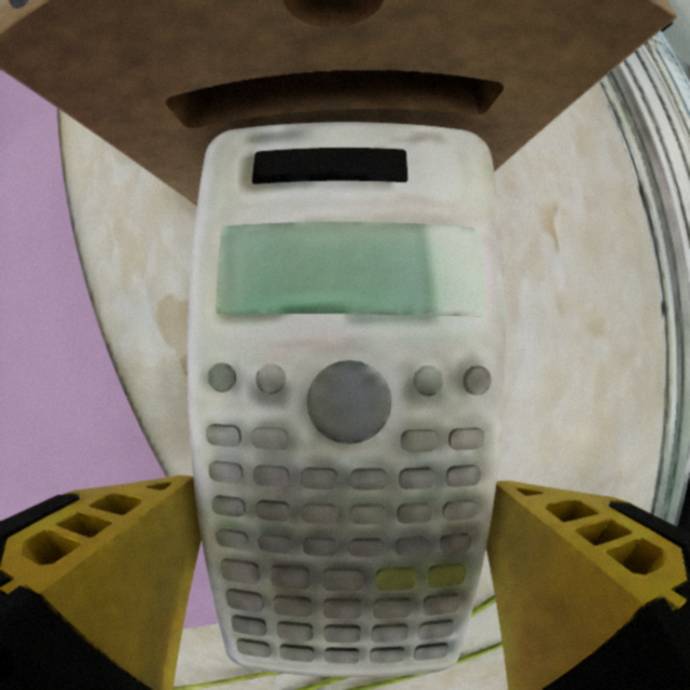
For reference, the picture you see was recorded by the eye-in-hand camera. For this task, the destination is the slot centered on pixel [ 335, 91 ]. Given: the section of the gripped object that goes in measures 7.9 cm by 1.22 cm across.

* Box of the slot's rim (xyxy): [161, 83, 508, 129]
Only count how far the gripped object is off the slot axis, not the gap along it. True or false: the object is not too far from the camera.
False
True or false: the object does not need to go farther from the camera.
True
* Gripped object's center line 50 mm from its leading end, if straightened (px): (358, 305)
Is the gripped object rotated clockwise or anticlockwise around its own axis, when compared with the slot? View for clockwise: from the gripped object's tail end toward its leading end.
Anticlockwise
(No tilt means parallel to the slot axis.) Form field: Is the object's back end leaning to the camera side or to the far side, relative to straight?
The back end leans 5° to the camera side.
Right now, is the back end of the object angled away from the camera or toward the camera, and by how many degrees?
Toward the camera, 5 degrees
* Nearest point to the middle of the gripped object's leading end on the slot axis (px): (336, 103)
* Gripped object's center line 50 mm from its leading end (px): (346, 304)
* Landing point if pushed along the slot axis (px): (347, 119)
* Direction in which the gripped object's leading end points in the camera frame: [0.01, -1.00, 0.00]
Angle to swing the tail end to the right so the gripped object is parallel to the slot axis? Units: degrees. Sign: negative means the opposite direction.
4
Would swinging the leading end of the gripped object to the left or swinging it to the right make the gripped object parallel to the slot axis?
Left
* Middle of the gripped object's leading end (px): (348, 130)
